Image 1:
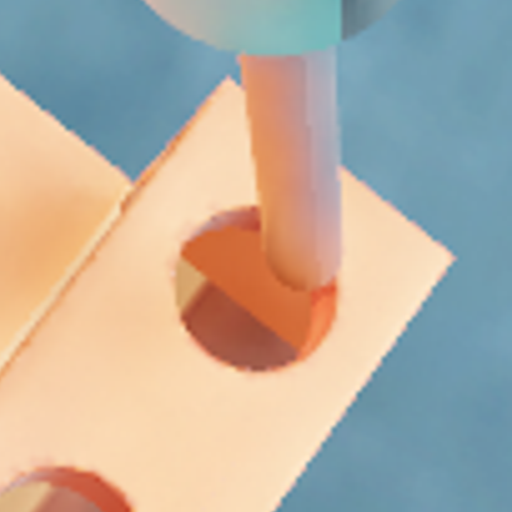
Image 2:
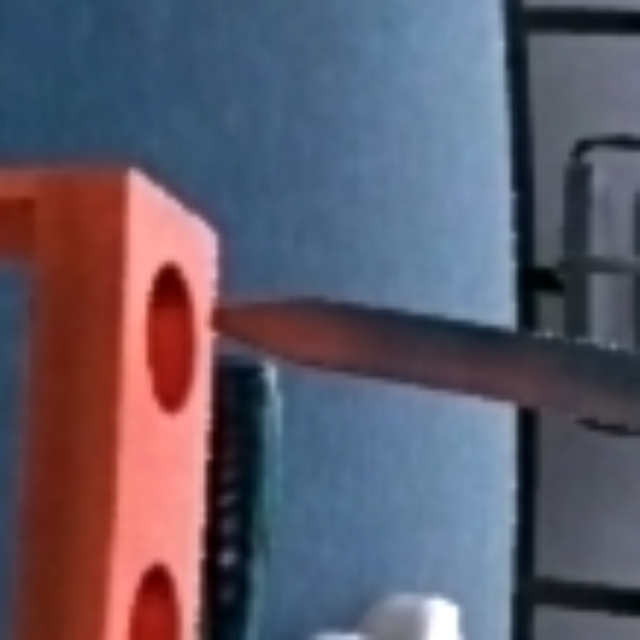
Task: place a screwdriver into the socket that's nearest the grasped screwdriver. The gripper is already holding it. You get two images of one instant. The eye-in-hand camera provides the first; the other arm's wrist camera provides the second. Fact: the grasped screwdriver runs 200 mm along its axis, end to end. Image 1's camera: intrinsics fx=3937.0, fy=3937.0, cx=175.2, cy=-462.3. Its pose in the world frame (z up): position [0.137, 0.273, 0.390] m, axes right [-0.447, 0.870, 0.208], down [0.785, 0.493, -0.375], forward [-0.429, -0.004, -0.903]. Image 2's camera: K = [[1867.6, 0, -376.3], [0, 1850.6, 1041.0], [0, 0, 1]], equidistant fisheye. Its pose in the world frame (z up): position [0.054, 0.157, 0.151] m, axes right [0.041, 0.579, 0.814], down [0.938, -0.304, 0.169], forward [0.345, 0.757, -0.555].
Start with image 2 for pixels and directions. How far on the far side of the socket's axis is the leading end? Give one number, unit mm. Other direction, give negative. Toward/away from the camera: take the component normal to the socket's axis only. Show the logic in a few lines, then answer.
Image 2: leading end at (214, 319), socket at (172, 339)
Image 1: leading end at (306, 278), socket at (256, 287)
Let g be the gap along the axis, d the offset away from image 2's camera, and s the offset downward in image 2
s ≈ -1.7 mm
In image 2 it looks 3.5 mm out along the axis: 0.95 g + 0.32 d = 3.5
In image 1 it looks 2.0 mm across the axis (down is positive): 0.93 d + 0.38 s = 2.0
Solving: g = 2.7 mm, d = 2.8 mm
So: +2.8
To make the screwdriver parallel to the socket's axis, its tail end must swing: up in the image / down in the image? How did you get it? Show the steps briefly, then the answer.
Leading end at (214, 319)
30 mm back along its center line: (552, 373)
If it were straight, that would be at (577, 335)
The difference has a component of 39.4 px down in the image
At about 12.99 px/mm, that's 39.4 / 12.99 = 3.0 mm
Its tail end leans asin(3.0 / 30) = 6° that way, so its leading end points up in the image
So: Up
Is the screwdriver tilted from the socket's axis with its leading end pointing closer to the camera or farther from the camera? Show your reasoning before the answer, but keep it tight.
If it were straight, the screwdriver would be seen about 72° from end-on
It's seen about 59° from end-on
Its tail end leans 72 - 59 = 13° closer to the camera, so its leading end points farther from the camera
So: Farther
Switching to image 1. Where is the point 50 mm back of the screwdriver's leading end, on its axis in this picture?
(291, 105)
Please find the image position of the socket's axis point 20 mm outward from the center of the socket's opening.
(319, 231)
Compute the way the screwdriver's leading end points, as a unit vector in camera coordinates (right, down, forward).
[0.05, 0.39, 0.92]
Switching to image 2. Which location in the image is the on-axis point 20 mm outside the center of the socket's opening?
(413, 347)
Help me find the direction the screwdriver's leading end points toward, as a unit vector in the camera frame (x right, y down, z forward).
[-0.66, -0.34, 0.68]
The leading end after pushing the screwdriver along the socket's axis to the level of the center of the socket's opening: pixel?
(183, 319)
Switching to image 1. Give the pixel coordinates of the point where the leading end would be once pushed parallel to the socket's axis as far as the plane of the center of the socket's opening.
(298, 285)
